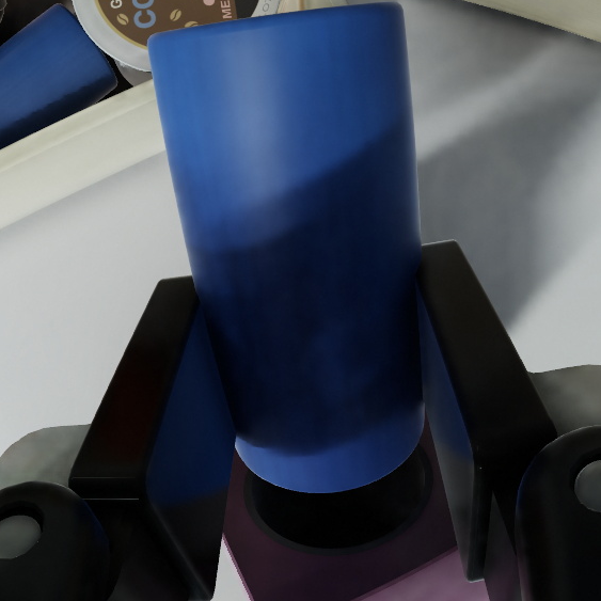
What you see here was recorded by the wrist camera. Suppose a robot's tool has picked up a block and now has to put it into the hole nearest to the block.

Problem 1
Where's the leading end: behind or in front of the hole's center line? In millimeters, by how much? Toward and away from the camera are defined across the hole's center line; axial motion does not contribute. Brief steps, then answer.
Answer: Leading end at [328, 424], hole at [337, 479]
Gap along the axis ≈ 15.9 mm
Pushed straight in, it lands at [336, 488]
Its miss has a component of 9.2 px toward the viewer
Scale that way ≈ 4.18 px/mm
Offset = 9.2 / 4.18 = 2.2 mm
Final answer: In front, 2.2 mm
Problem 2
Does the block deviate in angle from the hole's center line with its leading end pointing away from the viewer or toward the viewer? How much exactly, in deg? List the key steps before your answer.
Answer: If it were straight, the block would be seen about 47° from end-on
It's seen about 47° from end-on
Its tail end leans 47 - 47 = 0°
Final answer: 0 degrees
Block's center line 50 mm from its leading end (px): [285, 98]
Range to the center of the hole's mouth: 10.1 cm
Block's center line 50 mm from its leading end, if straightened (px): [284, 99]
